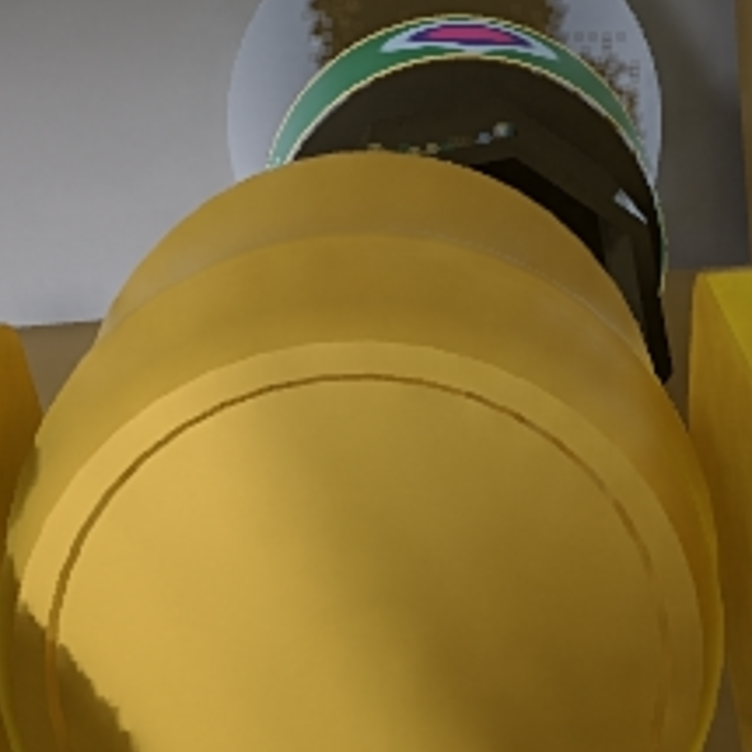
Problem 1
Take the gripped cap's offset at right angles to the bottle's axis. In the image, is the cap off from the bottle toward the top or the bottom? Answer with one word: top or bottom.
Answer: bottom
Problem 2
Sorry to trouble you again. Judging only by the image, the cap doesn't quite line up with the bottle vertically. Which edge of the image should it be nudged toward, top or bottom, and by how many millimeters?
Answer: Top, 1 mm
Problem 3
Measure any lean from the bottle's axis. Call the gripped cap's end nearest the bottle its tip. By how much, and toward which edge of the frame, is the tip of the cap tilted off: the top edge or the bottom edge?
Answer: 3° toward the top edge
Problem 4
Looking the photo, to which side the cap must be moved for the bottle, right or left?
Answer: Right
